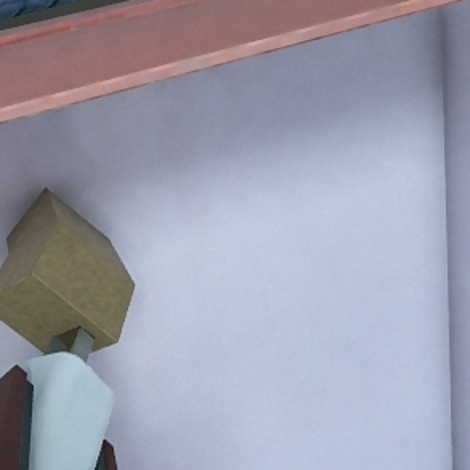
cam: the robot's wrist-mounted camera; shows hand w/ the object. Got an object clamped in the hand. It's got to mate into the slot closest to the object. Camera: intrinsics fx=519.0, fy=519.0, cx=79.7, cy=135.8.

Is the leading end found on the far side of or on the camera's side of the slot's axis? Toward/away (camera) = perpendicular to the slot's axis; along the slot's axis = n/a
Camera's side

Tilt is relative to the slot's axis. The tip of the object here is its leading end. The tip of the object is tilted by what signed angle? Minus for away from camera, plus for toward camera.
-3°

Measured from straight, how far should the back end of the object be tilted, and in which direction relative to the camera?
3°, away from the camera

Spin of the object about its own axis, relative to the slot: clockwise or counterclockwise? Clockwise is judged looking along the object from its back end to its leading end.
Clockwise

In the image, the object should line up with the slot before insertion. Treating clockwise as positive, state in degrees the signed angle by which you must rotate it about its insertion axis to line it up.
-9°

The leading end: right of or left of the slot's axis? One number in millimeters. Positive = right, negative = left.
0

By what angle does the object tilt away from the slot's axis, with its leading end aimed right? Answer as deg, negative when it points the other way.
1

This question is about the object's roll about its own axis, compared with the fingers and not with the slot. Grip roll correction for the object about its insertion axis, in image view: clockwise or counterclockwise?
counterclockwise

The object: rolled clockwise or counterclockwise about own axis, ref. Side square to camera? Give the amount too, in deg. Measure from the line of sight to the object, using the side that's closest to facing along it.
36 degrees clockwise
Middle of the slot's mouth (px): (74, 337)
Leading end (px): (73, 337)
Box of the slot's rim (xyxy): [53, 325, 96, 349]
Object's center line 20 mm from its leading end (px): (50, 393)
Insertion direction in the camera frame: [0.32, -0.57, 0.75]
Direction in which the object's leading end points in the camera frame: [0.33, -0.53, 0.78]
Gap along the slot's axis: 1 mm
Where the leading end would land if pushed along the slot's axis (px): (74, 334)
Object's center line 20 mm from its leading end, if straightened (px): (50, 395)
